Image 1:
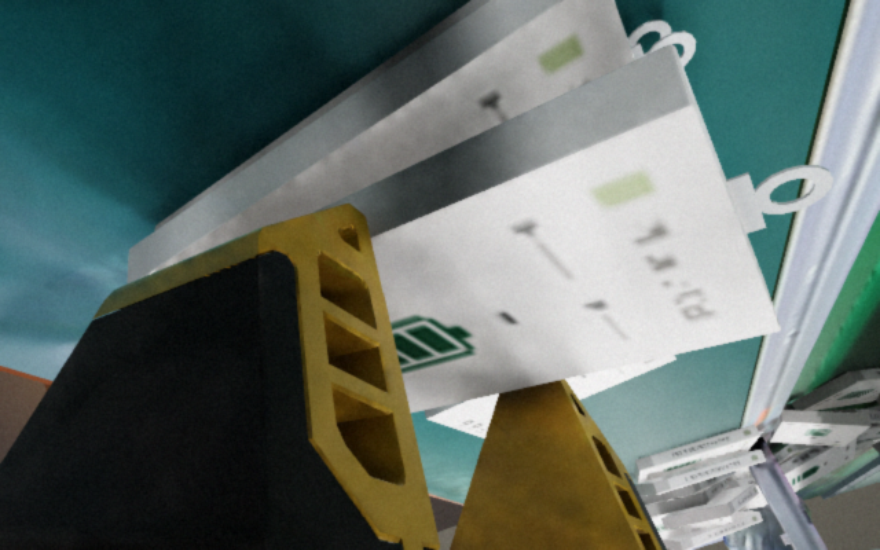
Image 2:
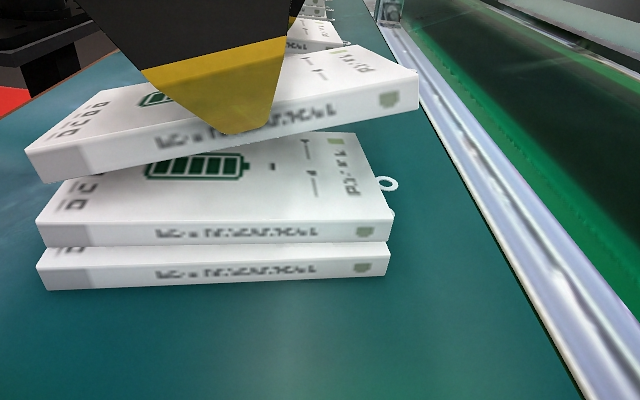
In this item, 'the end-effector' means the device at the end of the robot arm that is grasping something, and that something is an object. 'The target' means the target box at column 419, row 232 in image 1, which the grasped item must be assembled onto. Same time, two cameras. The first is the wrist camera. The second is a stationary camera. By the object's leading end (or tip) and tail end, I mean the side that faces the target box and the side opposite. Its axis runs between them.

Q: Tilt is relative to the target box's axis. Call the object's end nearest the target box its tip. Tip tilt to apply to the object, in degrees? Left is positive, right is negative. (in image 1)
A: +14°

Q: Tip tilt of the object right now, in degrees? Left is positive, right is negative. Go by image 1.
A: -14°

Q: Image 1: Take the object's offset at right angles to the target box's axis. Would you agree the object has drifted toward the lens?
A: Yes

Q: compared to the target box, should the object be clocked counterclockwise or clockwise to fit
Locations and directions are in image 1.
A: clockwise

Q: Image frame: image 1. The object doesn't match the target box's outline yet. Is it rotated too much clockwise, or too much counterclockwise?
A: It's rotated too much counterclockwise.

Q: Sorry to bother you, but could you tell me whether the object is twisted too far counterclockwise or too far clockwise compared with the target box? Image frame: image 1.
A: Counterclockwise
